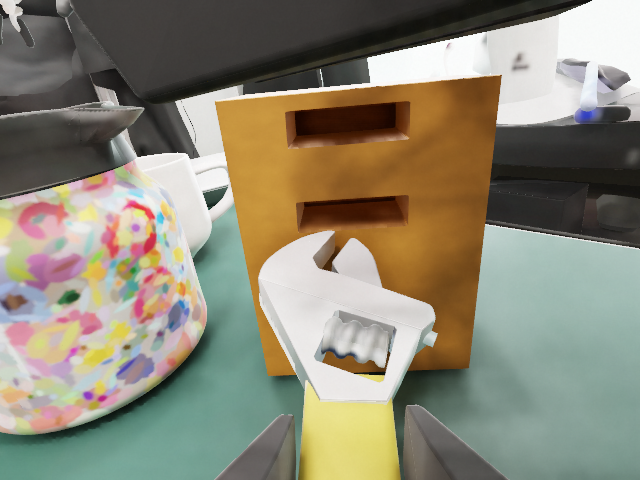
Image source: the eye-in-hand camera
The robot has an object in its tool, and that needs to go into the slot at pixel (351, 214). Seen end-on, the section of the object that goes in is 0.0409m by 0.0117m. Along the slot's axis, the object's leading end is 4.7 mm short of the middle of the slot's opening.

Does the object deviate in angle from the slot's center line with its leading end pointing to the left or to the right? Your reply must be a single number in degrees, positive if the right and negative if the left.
+1
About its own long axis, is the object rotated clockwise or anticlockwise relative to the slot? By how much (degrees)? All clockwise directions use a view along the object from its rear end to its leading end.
Clockwise, 6°
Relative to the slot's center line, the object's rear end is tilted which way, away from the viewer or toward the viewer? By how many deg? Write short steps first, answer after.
Leading end at [326, 240]
50 mm back along its center line: [322, 358]
If it were straight, that would be at [322, 326]
The difference has a component of 36.0 px away from the viewer
At about 3.15 px/mm, that's 36.0 / 3.15 = 11.4 mm
Its rear end leans asin(11.4 / 50) = 13° that way, so its leading end points toward the viewer
So: Away, 13°
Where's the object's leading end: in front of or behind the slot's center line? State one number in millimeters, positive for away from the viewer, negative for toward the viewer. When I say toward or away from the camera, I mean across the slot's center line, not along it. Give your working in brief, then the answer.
Leading end at [326, 240], slot at [351, 214]
Gap along the axis ≈ 4.7 mm
Pushed straight in, it lands at [327, 235]
Its miss has a component of 20.0 px away from the viewer
Scale that way ≈ 2.46 px/mm
Offset = 20.0 / 2.46 = 8.1 mm
So: +8.1
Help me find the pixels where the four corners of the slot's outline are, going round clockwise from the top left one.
[294, 202], [408, 194], [408, 226], [298, 233]
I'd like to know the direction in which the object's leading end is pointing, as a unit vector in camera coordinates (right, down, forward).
[0.04, -0.61, 0.79]
